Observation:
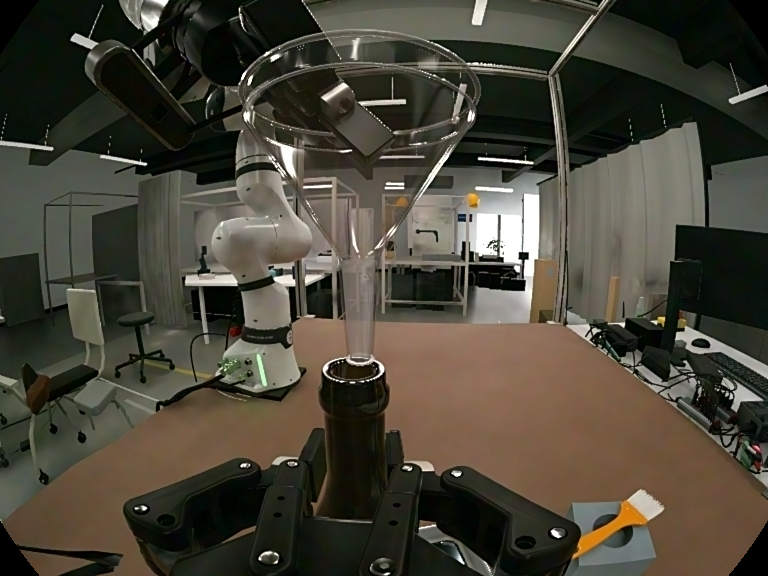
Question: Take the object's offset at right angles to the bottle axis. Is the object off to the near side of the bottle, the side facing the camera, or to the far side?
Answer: near

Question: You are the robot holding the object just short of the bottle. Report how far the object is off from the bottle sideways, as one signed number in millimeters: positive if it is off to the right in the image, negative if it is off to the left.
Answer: +3.2 mm

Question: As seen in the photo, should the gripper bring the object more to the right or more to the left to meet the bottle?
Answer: It should bring it more to the left.

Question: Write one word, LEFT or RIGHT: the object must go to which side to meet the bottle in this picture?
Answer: LEFT
